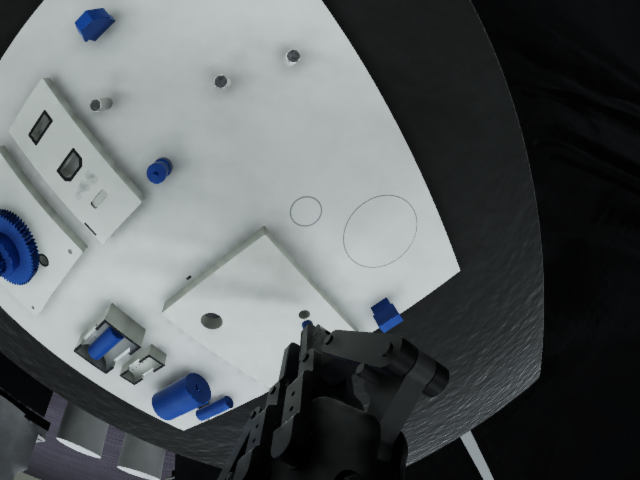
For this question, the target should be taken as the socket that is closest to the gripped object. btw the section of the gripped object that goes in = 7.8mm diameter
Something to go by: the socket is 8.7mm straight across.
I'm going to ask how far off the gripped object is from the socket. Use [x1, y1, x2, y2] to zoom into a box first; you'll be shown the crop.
[250, 280, 350, 380]
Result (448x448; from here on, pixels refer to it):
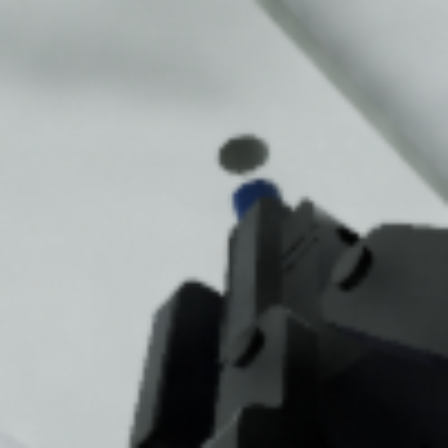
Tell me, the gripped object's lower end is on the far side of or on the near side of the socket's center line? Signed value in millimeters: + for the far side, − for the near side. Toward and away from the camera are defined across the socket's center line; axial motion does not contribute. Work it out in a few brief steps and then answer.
Leading end at (255, 195), socket at (243, 155)
Gap along the axis ≈ 20.0 mm
Pushed straight in, it lands at (233, 114)
Its miss has a component of 42.7 px to the near side
Scale that way ≈ 4.27 px/mm
Offset = 42.7 / 4.27 = 10.0 mm
Final answer: -10.0
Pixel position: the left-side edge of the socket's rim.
(219, 162)
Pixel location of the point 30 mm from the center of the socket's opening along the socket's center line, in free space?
(278, 281)
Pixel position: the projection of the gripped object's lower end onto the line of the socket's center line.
(266, 236)
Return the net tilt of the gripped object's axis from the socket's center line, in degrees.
1 degree
